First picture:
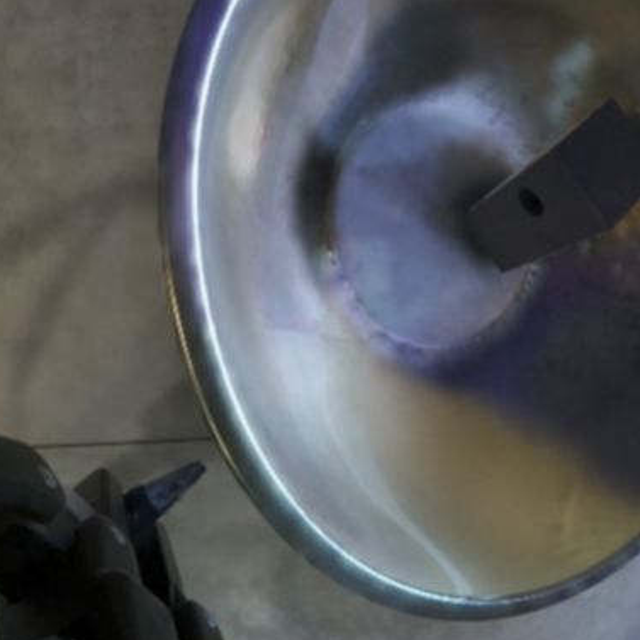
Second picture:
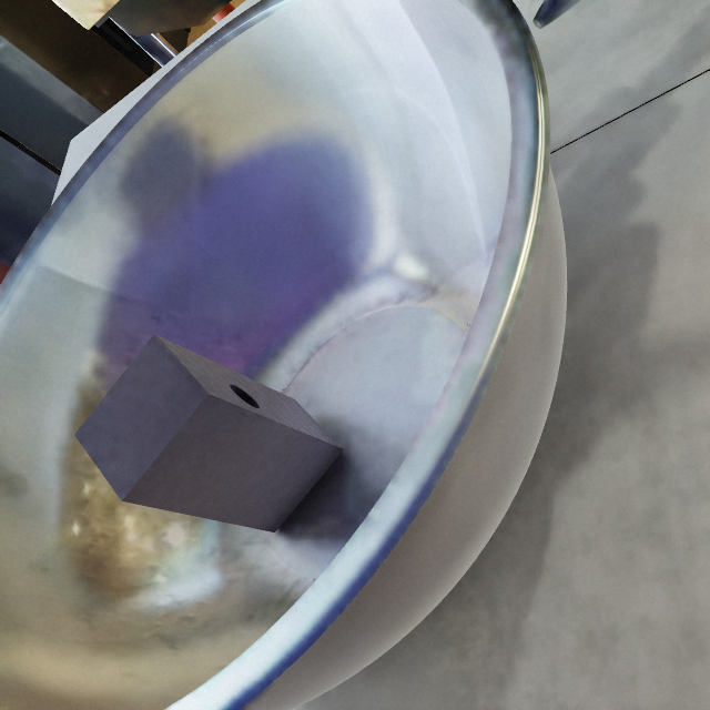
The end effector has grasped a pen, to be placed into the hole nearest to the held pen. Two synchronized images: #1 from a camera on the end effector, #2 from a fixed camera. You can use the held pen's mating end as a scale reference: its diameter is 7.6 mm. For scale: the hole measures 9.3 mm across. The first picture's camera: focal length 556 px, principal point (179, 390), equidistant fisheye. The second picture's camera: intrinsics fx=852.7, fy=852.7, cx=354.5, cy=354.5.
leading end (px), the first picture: (203, 464)
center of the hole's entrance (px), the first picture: (530, 202)
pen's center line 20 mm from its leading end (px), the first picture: (139, 508)
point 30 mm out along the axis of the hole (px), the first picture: (460, 262)
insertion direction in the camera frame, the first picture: [0.78, -0.61, -0.10]
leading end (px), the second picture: (537, 24)
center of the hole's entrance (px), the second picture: (244, 396)
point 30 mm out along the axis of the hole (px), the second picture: (320, 302)
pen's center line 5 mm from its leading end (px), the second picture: (552, 8)
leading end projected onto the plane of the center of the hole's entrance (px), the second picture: (237, 394)
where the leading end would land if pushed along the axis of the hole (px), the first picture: (535, 195)
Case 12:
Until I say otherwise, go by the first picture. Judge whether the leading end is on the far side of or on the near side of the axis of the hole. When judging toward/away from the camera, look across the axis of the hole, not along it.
near side
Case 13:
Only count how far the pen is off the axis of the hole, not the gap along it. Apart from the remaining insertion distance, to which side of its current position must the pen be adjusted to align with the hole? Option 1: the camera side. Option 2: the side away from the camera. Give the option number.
2
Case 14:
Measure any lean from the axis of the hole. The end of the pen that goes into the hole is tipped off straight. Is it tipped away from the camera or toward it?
toward
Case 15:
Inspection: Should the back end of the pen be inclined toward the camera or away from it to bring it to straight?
The back end should be inclined 4.9° toward the camera.
